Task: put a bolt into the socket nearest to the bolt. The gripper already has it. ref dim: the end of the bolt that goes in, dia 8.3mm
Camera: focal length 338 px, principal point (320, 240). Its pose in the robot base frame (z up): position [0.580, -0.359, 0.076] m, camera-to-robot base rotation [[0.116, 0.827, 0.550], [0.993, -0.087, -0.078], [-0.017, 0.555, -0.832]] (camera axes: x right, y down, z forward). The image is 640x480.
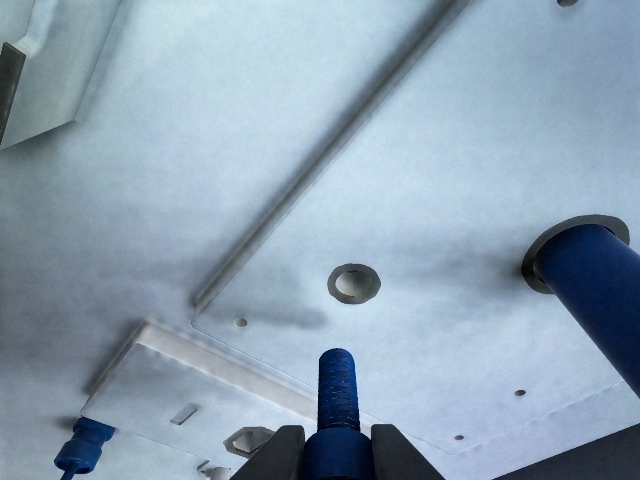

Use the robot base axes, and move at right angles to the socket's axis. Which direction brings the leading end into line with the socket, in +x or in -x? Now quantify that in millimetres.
12.7 mm -x
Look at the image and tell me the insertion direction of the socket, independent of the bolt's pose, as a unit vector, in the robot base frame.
[0.00, 0.00, -1.00]
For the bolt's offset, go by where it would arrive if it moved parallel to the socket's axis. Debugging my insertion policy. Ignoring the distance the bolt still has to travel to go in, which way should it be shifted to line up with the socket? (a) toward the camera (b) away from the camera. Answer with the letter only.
a
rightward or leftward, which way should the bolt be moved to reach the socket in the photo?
rightward
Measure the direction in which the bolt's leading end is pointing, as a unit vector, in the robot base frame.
[0.14, 0.00, -0.99]
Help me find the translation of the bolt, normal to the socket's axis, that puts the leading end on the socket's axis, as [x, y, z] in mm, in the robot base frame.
[-12.7, 5.5, 0.0]
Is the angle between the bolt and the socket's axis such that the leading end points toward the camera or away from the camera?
away
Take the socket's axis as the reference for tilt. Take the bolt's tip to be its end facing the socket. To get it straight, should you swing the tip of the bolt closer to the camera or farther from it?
closer
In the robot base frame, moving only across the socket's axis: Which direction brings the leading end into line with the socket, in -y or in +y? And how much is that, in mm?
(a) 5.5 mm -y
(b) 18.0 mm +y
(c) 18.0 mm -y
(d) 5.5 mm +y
d
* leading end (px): (336, 361)
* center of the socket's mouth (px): (353, 284)
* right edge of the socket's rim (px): (372, 283)
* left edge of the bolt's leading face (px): (318, 362)
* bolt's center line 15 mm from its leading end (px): (338, 421)
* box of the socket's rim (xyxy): [335, 270, 372, 298]
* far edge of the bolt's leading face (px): (337, 374)
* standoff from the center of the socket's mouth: 11.7 mm
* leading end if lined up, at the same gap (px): (357, 322)
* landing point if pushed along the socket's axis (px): (335, 323)
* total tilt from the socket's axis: 8 degrees
